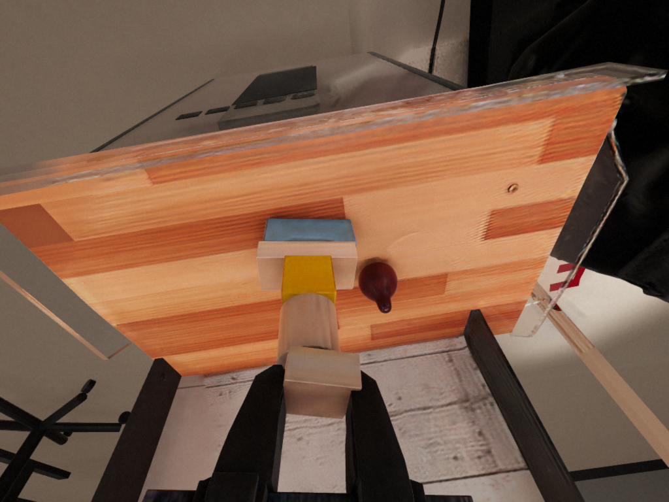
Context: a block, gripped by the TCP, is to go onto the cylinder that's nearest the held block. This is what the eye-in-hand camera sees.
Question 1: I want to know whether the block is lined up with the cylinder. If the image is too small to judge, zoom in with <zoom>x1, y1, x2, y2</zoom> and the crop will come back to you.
<zoom>240, 300, 370, 430</zoom>
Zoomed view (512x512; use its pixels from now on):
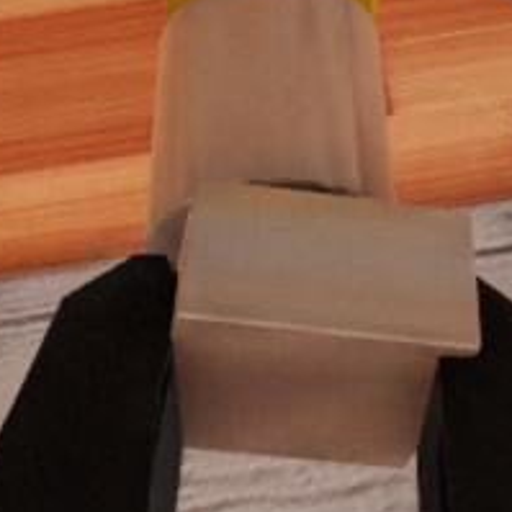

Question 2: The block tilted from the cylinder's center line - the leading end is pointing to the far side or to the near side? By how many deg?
0 deg

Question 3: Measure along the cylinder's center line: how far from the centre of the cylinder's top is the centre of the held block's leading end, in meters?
0.0024 m

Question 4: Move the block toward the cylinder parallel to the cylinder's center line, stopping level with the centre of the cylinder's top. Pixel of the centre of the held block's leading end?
(310, 243)

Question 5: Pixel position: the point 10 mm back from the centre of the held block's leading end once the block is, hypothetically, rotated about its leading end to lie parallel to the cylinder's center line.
(314, 354)

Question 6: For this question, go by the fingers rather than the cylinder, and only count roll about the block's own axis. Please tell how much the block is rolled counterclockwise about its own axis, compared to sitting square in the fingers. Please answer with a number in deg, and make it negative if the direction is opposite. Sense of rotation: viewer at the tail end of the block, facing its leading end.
-9

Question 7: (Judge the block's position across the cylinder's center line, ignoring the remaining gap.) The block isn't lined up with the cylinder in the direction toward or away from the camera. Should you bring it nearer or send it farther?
Farther

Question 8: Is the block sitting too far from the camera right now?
No

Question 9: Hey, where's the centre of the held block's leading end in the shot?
(310, 264)

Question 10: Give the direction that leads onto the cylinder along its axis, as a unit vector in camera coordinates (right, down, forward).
[-0.08, -0.63, 0.77]

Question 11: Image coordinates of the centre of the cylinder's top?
(273, 253)

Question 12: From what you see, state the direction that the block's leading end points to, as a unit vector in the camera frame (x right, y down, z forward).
[0.00, -0.63, 0.78]

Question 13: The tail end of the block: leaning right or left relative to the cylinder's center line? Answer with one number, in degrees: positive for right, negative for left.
-5

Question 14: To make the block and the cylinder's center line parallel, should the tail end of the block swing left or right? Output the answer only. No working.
right

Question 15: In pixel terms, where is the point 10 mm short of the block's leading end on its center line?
(306, 354)

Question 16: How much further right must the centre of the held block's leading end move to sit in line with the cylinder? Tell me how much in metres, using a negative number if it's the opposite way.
-0.0042

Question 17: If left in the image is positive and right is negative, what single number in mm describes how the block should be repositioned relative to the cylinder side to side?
+4.2 mm

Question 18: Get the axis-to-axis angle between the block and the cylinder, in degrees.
5 deg
